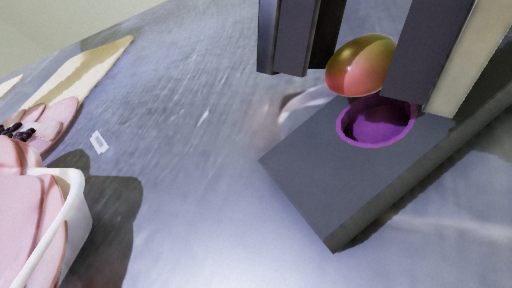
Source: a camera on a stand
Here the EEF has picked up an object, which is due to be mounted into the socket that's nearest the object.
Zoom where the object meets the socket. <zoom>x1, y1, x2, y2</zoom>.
<zoom>310, 20, 460, 170</zoom>
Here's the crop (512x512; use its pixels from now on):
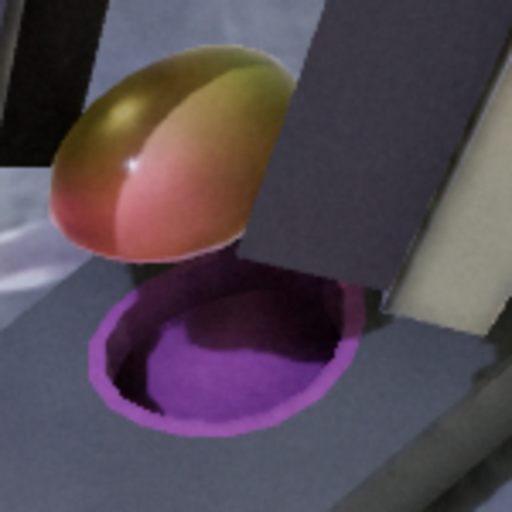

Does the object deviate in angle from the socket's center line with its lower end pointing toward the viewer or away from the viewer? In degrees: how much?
Toward, 3°

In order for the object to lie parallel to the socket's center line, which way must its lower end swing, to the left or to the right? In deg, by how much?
Right, 2°

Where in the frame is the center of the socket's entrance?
x=220, y=329

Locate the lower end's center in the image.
x=178, y=185

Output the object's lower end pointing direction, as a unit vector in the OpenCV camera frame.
[0.38, 0.59, 0.71]

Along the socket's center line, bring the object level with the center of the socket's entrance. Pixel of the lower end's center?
x=194, y=327

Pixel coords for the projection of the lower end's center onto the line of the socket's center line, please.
x=209, y=184

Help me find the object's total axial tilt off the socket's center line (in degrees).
3°
